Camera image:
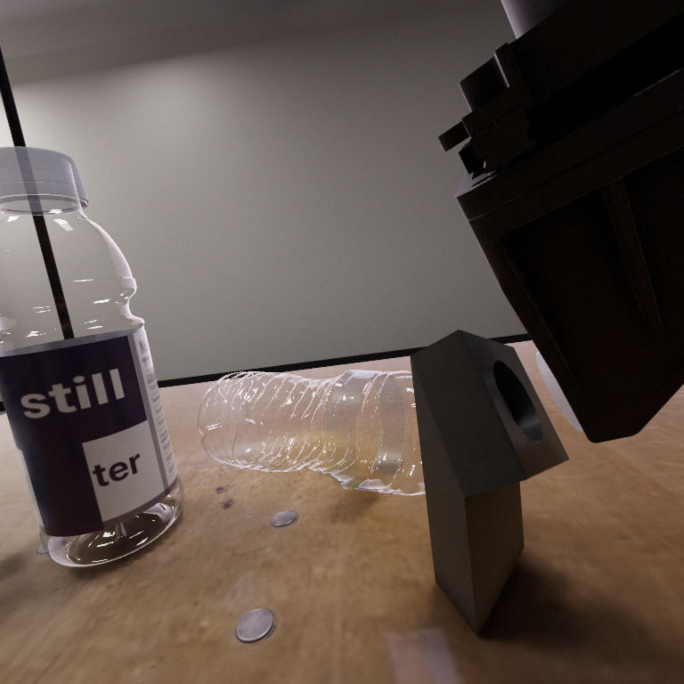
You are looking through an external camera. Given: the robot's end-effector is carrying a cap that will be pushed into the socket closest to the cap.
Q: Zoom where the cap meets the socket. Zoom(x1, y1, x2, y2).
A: zoom(470, 350, 620, 500)
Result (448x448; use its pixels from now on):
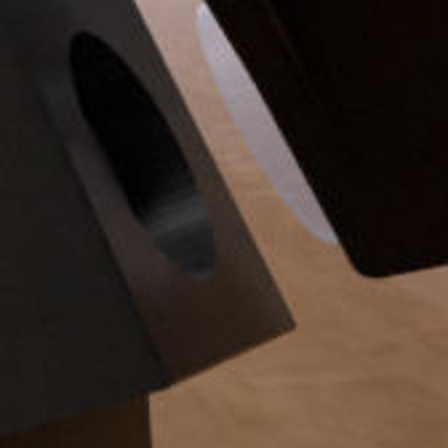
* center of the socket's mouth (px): x=143, y=150
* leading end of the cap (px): x=267, y=120
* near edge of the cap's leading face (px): x=240, y=131

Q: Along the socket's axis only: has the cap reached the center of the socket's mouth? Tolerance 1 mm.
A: no
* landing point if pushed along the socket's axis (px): x=155, y=164
